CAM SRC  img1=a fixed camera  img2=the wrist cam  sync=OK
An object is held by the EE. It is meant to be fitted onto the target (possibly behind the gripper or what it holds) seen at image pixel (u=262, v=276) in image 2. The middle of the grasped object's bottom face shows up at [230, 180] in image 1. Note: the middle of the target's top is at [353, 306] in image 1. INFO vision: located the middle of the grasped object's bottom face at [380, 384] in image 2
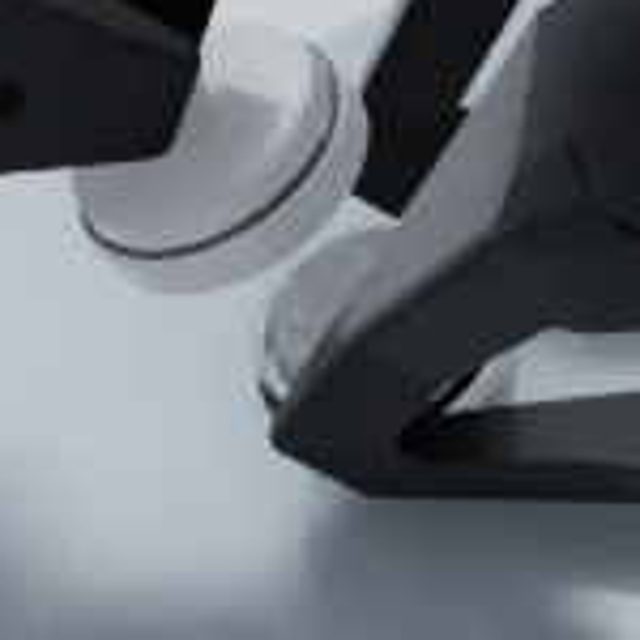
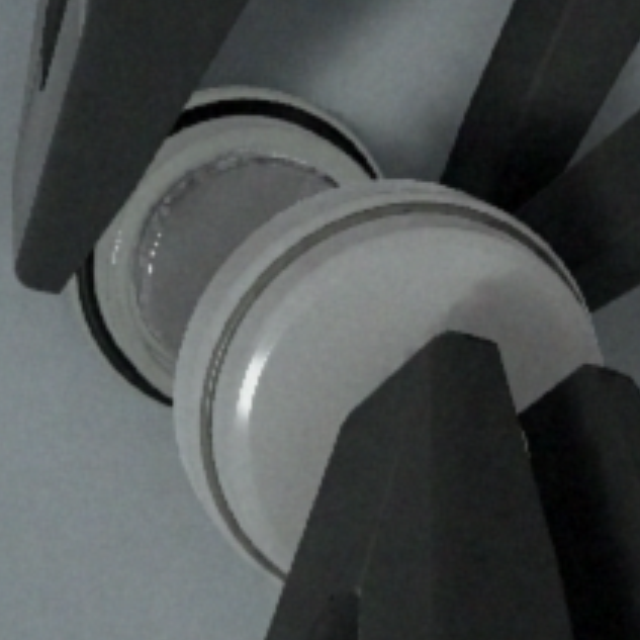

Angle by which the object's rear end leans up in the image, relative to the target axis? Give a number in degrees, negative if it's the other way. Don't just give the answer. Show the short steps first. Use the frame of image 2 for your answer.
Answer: Leading end at [380, 384]
10 mm back along its center line: [428, 427]
If it were straight, that would be at [431, 429]
The difference has a component of 2.7 px up in the image
At about 14.47 px/mm, that's 2.7 / 14.47 = 0.2 mm
Its rear end leans asin(0.2 / 10) = 1° that way, so its leading end points down in the image
Answer: 1

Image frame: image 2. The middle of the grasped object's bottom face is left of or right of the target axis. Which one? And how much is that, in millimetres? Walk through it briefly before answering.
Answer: Leading end at [380, 384], target at [262, 276]
Gap along the axis ≈ 25.9 mm
Pushed straight on, it lands at [275, 294]
Its miss has a component of 12.0 px right
Scale that way ≈ 11.66 px/mm
Offset = 12.0 / 11.66 = 1.0 mm
Answer: 1.0 mm right

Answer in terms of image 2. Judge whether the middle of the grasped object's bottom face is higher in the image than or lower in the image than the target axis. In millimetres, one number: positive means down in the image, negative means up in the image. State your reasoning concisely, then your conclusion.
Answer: Leading end at [380, 384], target at [262, 276]
Gap along the axis ≈ 25.9 mm
Pushed straight on, it lands at [275, 294]
Its miss has a component of 19.4 px down in the image
Scale that way ≈ 11.59 px/mm
Offset = 19.4 / 11.59 = 1.7 mm
Answer: 1.7
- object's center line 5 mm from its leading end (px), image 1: [207, 150]
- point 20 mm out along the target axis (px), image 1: [270, 200]
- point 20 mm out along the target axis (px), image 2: [339, 341]
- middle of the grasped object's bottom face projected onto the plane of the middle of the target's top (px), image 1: [341, 319]
